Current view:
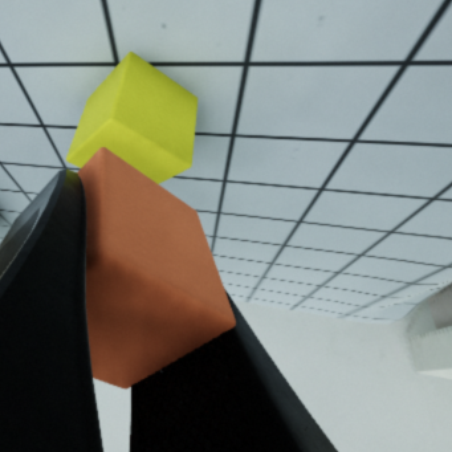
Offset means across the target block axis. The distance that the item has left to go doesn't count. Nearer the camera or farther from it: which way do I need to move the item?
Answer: Farther from it.

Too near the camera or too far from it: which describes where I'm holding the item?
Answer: Too near the camera.

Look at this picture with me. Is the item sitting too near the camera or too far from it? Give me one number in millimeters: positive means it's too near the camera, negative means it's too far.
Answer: +13.1 mm

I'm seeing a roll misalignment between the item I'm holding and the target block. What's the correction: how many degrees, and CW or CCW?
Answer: 5° CCW

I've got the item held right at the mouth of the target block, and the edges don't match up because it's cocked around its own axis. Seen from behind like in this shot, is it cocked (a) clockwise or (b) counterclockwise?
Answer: a

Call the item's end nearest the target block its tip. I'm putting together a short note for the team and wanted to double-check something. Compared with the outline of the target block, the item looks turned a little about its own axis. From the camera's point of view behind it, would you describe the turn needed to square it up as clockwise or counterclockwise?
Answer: Counterclockwise

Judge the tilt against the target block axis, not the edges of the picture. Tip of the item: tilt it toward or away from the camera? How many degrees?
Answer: Toward, 25°

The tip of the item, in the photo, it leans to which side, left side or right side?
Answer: left

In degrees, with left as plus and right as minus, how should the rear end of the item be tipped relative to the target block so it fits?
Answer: +10°
